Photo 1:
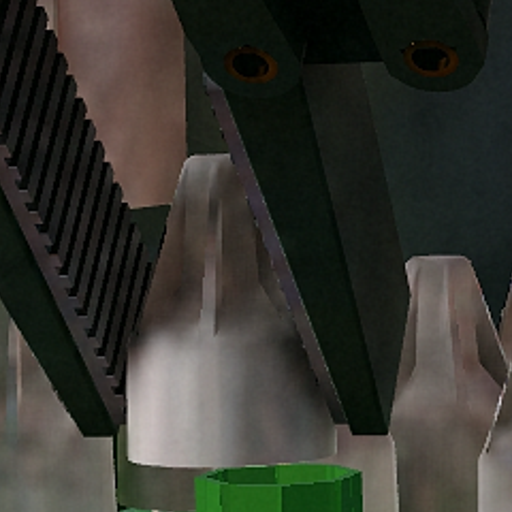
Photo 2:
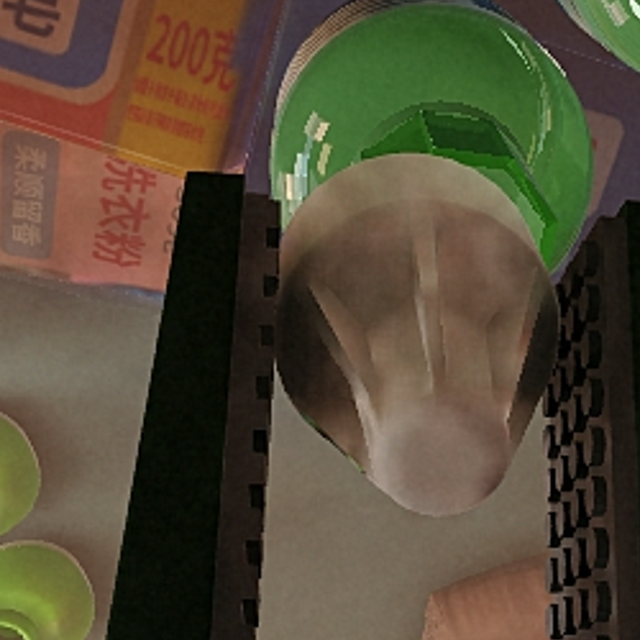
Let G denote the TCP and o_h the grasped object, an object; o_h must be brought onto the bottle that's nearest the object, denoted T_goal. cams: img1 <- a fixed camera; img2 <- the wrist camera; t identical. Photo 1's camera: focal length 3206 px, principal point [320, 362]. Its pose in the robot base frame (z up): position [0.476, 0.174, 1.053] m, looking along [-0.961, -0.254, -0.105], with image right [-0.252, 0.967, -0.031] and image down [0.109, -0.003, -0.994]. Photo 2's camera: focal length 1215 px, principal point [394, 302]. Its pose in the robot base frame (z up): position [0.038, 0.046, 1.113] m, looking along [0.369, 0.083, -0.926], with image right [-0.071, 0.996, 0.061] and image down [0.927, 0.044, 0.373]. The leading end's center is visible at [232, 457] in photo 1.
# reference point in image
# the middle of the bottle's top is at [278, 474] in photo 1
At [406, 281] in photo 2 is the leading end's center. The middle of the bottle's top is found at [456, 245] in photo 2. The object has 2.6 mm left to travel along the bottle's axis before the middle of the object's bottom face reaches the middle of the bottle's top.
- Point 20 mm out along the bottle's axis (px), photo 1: [273, 321]
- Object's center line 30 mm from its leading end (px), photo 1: [225, 225]
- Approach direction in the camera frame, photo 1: [0.03, 0.99, 0.10]
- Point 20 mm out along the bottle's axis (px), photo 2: [481, 320]
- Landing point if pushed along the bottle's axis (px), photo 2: [404, 272]
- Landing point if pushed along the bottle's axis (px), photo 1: [233, 477]
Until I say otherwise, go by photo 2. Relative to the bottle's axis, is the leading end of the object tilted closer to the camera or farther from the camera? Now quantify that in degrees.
Farther, 2°
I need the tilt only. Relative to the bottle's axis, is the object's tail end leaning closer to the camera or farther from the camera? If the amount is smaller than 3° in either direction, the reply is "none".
none
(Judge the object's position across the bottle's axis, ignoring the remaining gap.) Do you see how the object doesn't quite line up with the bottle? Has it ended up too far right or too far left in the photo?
It's ended up too far left.
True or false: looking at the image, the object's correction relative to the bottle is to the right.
True
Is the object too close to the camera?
No.
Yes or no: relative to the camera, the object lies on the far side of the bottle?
Yes
